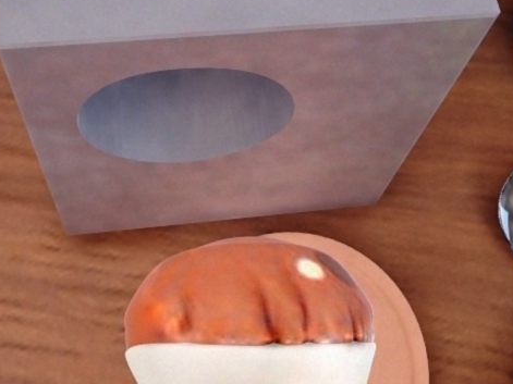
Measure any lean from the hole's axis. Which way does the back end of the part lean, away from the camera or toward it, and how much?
Away from the camera, 2 degrees.

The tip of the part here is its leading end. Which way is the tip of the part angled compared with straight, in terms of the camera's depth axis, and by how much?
Toward the camera, 2°

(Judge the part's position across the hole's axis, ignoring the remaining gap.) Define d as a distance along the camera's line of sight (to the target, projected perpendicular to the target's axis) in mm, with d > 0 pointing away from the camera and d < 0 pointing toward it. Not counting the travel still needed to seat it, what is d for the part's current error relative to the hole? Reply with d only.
-5.1

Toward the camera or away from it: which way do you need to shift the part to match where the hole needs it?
Away

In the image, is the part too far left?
No

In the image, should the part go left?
Yes

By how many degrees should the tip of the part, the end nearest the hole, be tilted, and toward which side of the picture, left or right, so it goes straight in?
5° to the left

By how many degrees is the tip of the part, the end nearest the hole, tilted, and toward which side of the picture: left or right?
5° to the right

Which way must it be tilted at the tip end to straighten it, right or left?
left
